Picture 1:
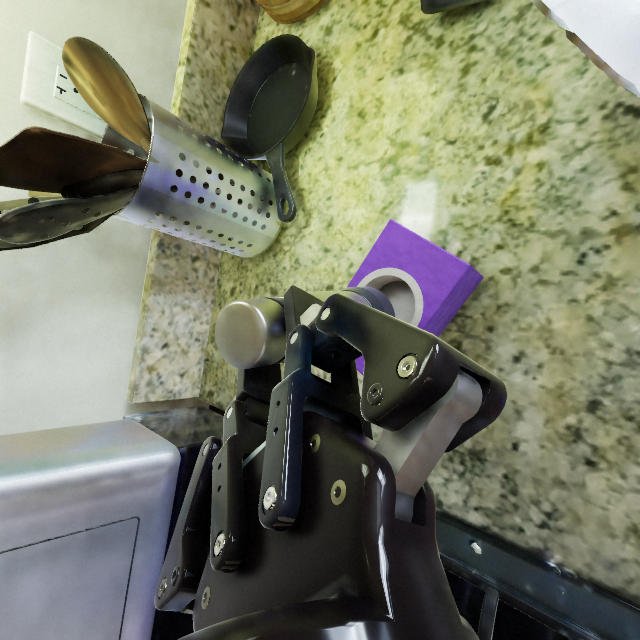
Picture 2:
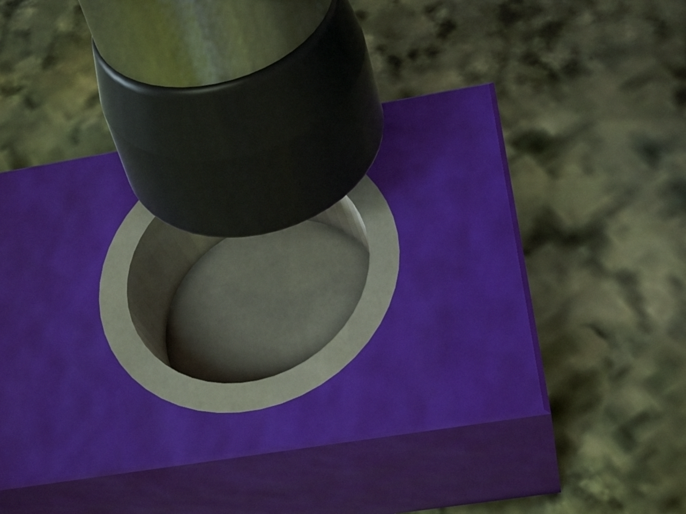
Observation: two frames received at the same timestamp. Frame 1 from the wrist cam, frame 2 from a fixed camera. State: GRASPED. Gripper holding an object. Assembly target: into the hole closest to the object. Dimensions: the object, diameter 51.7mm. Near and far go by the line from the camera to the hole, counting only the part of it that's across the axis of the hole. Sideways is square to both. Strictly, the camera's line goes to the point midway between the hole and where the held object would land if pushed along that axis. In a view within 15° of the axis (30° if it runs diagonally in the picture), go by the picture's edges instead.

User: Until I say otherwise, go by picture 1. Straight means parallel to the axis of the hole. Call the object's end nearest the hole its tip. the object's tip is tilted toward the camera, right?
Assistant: no
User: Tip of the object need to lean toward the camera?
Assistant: Yes
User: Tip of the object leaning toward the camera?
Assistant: No
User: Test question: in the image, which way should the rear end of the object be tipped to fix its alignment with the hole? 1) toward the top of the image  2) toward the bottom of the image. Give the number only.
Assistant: 1
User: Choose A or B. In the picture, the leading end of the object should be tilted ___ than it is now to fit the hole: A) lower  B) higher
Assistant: A
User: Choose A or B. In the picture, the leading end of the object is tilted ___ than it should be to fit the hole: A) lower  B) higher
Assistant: B
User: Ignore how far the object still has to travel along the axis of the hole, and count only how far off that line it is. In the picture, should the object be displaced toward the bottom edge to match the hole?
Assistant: No
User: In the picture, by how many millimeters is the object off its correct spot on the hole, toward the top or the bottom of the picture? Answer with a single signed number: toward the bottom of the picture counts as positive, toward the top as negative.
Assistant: +14.0 mm
